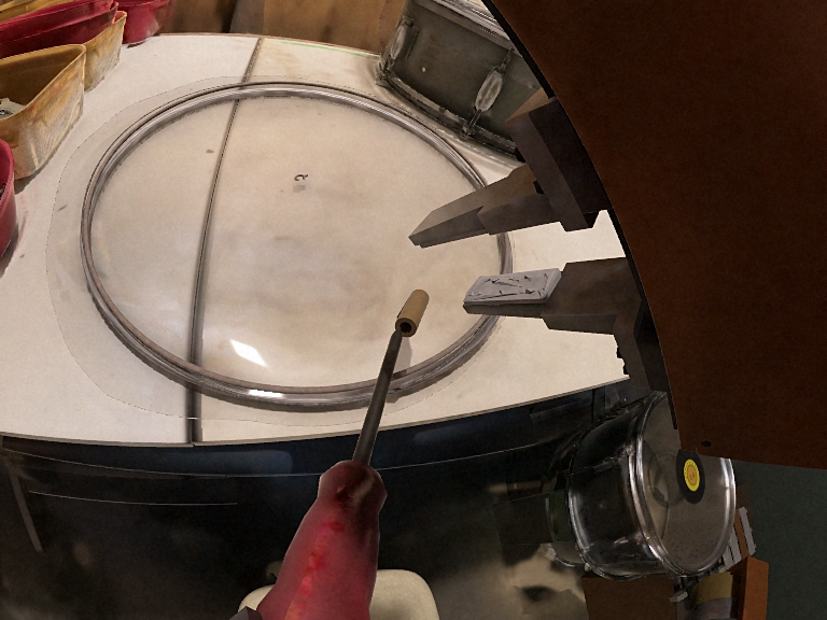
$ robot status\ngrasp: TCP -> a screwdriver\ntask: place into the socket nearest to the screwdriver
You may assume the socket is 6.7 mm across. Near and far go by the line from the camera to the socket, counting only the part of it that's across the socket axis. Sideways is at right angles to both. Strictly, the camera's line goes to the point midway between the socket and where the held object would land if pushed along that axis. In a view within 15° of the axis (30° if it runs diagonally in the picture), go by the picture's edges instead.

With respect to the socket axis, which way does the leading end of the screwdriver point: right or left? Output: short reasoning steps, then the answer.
Leading end at (399, 328)
50 mm back along its center line: (381, 390)
If it were straight, that would be at (371, 384)
The difference has a component of 11.8 px right
At about 2.39 px/mm, that's 11.8 / 2.39 = 4.9 mm
Its back end leans asin(4.9 / 50) = 6° that way, so its leading end points left
Final answer: Left
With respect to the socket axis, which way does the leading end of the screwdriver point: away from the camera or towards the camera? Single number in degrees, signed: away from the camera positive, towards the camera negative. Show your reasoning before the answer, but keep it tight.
If it were straight, the screwdriver would be seen about 32° from end-on
It's seen about 33° from end-on
Its back end leans 33 - 32 = 1° away from the camera, so its leading end points towards the camera
Final answer: -1
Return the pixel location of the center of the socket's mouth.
(405, 327)
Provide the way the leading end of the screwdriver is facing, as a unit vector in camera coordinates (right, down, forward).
[0.12, -0.49, 0.87]
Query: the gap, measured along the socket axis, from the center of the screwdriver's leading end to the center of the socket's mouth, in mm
2.6 mm
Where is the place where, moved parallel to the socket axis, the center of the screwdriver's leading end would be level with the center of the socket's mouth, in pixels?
(400, 325)
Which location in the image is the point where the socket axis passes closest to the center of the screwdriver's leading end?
(404, 330)
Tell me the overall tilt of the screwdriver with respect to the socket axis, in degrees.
6 degrees
